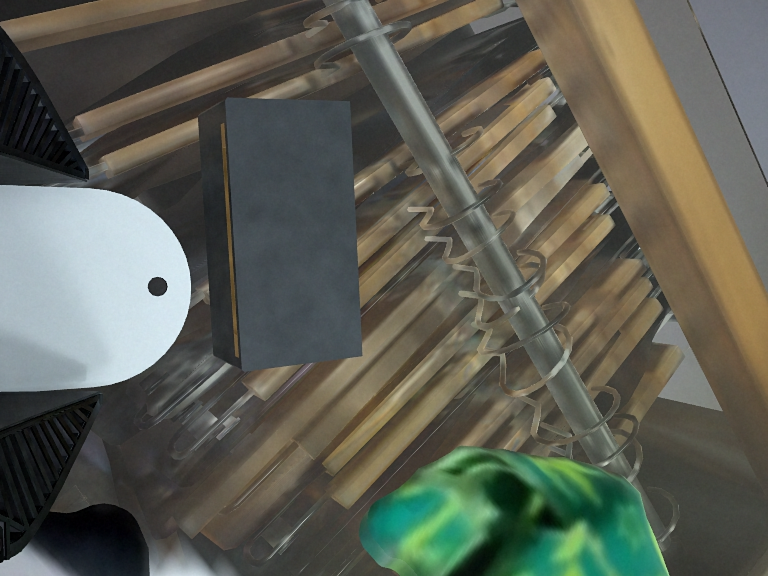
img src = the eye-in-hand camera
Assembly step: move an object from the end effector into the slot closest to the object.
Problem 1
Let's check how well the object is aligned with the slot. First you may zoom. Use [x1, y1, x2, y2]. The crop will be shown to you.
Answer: [0, 10, 420, 430]
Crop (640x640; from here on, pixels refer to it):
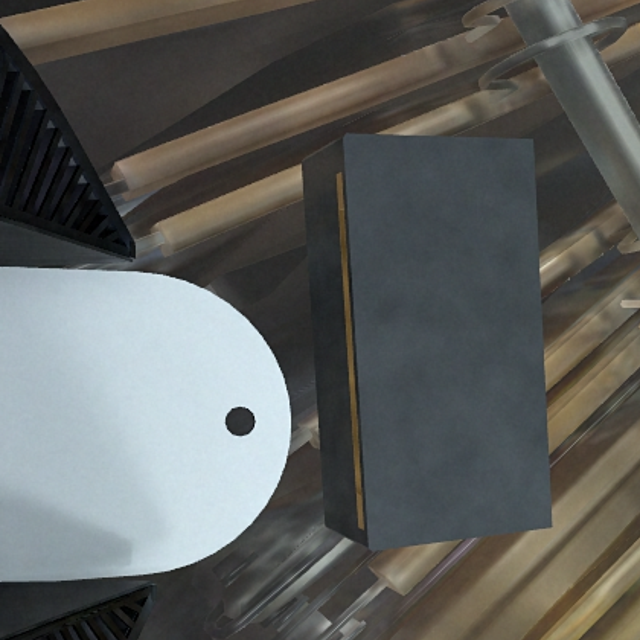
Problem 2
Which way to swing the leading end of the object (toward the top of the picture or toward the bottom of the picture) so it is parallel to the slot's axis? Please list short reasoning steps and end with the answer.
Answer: Leading end at [290, 420]
30 mm back along its center line: [107, 423]
If it were straight, that would be at [107, 434]
The difference has a component of 11.1 px toward the top of the picture
At about 6.11 px/mm, that's 11.1 / 6.11 = 1.8 mm
Its rear end leans asin(1.8 / 30) = 3° that way, so its leading end points toward the bottom of the picture
So: Up
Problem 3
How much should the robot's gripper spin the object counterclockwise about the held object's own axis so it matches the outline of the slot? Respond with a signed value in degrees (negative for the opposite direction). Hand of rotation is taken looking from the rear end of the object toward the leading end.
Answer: -4
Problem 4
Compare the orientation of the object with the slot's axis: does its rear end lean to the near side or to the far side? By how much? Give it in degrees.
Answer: 1° to the near side
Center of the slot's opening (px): [350, 353]
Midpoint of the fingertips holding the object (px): [73, 422]
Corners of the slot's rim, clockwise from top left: [339, 210], [343, 208], [361, 495], [356, 493]
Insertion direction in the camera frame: [0.89, -0.08, 0.45]
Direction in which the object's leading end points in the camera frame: [0.88, -0.02, 0.47]
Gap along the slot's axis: 12.3 mm
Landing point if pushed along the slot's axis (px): [358, 415]
